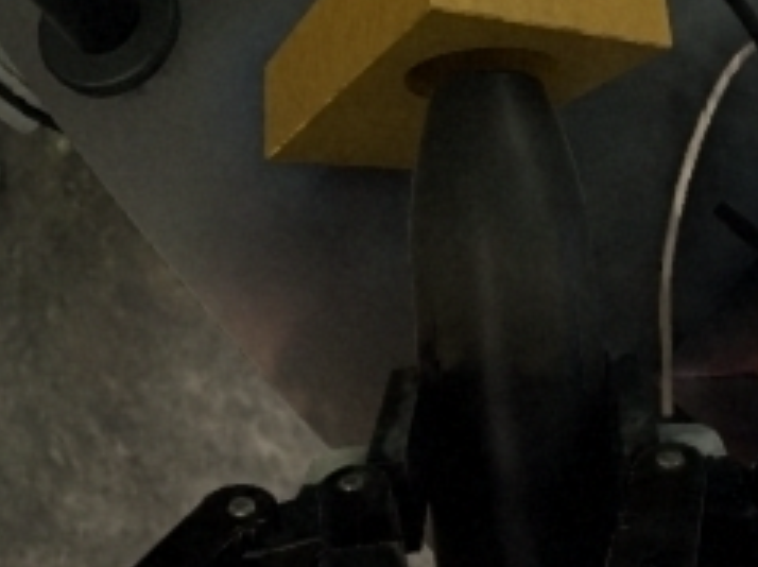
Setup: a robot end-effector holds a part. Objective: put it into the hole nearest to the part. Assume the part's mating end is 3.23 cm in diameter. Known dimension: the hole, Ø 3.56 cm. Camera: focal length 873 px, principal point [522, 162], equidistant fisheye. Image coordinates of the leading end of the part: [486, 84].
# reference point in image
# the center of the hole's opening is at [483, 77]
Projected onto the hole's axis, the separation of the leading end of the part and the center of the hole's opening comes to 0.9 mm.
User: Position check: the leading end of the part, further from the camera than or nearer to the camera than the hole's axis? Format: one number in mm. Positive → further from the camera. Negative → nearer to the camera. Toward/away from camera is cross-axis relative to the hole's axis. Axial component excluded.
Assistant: +2.5

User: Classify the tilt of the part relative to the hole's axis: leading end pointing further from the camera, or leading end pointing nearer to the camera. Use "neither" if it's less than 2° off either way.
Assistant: neither

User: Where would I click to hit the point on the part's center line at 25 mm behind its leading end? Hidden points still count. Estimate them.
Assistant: [496, 196]

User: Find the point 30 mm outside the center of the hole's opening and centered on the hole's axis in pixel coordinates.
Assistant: [493, 212]

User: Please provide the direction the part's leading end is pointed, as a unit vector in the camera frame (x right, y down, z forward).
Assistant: [-0.09, -0.97, 0.22]

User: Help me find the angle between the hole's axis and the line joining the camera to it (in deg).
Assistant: 70.5

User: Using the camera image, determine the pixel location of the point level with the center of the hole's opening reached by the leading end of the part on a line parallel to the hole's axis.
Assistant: [486, 80]
